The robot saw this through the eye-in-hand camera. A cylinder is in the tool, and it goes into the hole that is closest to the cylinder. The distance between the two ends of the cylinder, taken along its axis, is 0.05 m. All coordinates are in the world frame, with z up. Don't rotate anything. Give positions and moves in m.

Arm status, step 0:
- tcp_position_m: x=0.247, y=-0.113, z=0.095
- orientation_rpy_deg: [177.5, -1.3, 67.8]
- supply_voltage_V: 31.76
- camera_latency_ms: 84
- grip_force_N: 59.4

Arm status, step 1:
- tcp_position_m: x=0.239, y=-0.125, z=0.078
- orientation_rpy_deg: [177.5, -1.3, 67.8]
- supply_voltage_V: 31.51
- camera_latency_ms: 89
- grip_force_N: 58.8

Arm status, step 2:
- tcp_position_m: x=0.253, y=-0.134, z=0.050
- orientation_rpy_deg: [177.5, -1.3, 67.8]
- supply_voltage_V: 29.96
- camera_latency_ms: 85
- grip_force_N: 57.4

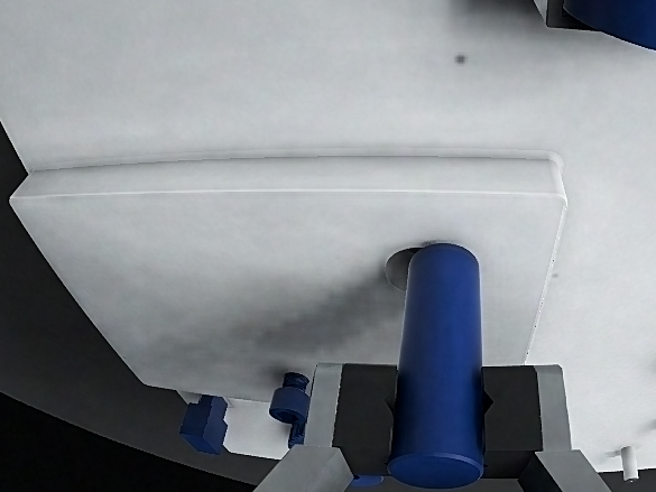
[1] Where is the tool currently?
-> x=0.253, y=-0.134, z=0.050

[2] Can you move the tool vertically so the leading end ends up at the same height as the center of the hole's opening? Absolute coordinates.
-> x=0.253, y=-0.134, z=0.048

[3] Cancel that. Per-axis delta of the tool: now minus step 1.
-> x=0.014, y=-0.009, z=-0.028

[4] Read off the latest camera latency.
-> 85 ms
